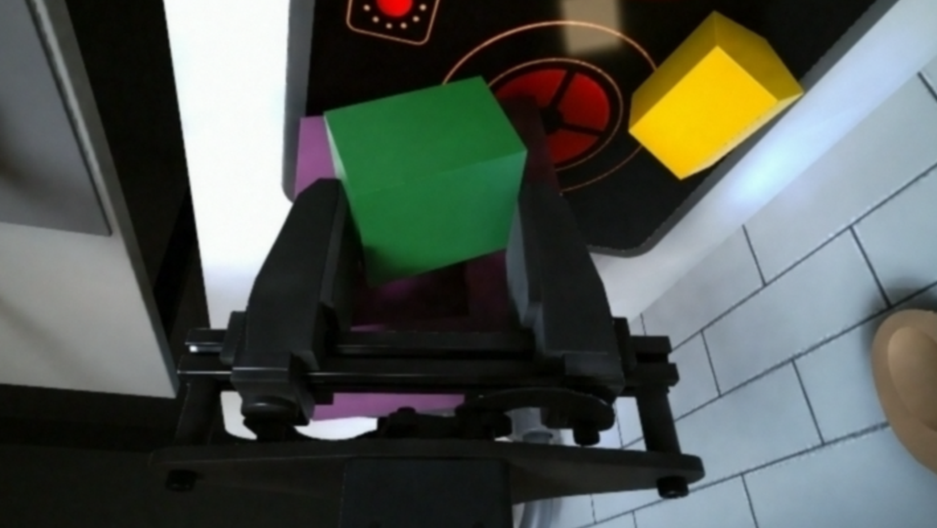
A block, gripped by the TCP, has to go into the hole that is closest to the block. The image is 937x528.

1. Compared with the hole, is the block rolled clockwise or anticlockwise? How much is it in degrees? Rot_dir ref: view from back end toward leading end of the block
Anticlockwise, 15°

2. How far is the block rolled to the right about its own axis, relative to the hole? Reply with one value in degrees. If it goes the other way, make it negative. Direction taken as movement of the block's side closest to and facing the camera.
15

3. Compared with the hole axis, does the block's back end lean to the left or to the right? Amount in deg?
Right, 4°

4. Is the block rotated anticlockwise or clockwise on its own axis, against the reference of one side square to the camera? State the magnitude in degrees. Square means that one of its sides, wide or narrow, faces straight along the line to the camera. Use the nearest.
Anticlockwise, 19°

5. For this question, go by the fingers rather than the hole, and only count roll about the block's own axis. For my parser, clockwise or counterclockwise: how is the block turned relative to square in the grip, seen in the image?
counterclockwise

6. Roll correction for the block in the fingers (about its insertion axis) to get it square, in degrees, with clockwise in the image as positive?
21°

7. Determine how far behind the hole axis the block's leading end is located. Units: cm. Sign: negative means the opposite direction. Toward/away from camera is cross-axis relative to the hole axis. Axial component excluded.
-0.2

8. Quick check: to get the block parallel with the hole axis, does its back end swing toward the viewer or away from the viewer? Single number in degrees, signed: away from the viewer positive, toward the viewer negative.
1
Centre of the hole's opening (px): [398, 277]
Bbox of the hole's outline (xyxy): [327, 231, 473, 329]
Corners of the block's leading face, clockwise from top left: [342, 212], [471, 178], [507, 247], [369, 289]
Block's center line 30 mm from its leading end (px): [423, 151]
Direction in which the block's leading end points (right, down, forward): [-0.02, 0.57, 0.82]
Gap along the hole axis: 2.5 cm
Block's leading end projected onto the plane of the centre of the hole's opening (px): [429, 278]
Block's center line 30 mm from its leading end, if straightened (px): [414, 151]
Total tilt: 4°
